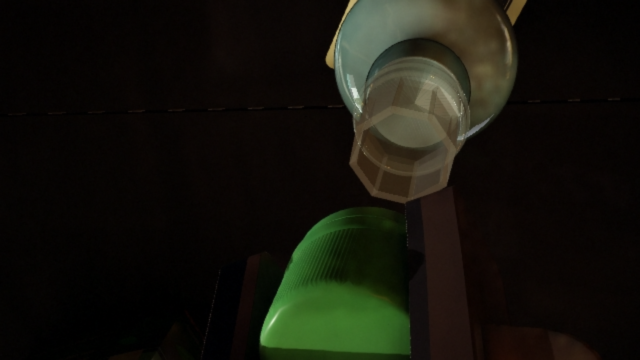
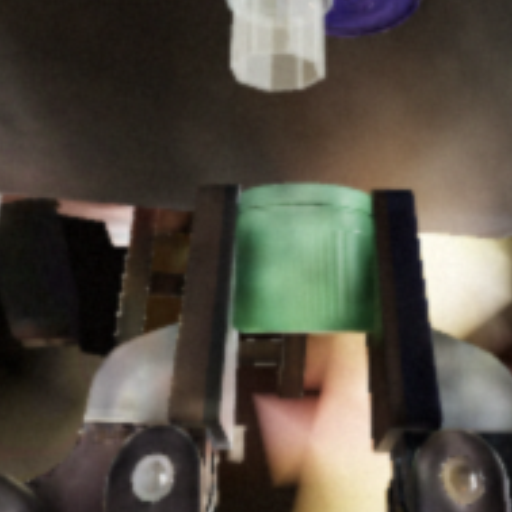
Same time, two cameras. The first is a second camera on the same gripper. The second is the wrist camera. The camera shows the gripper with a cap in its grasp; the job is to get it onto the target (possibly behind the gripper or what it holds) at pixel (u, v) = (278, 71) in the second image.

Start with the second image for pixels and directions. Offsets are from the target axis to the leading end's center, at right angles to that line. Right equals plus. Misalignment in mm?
5.3 mm
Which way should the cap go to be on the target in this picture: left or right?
left
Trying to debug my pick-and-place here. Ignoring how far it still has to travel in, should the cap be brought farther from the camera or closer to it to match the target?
Farther
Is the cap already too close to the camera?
Yes
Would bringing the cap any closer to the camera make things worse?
Yes
